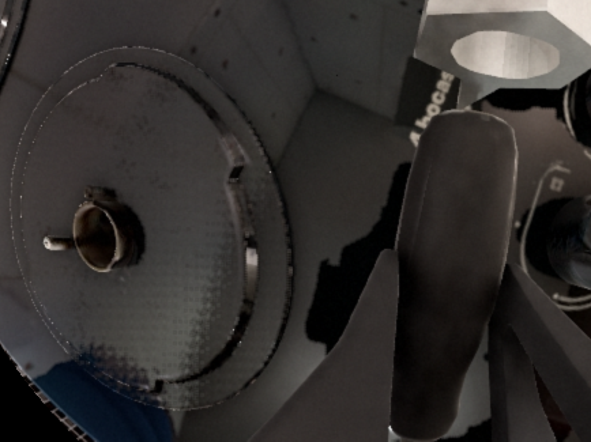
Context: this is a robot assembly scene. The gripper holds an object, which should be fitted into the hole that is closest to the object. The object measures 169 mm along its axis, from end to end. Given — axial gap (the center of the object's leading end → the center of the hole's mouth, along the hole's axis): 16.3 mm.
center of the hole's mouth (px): (505, 57)
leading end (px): (473, 114)
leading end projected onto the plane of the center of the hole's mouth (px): (481, 54)
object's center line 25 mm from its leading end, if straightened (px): (459, 215)
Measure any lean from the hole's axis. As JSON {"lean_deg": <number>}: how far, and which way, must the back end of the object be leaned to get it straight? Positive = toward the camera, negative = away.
{"lean_deg": 6}
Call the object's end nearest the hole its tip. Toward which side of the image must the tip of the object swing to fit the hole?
Left
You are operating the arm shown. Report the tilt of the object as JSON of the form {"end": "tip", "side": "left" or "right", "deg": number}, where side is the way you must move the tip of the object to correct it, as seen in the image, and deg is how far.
{"end": "tip", "side": "left", "deg": 2}
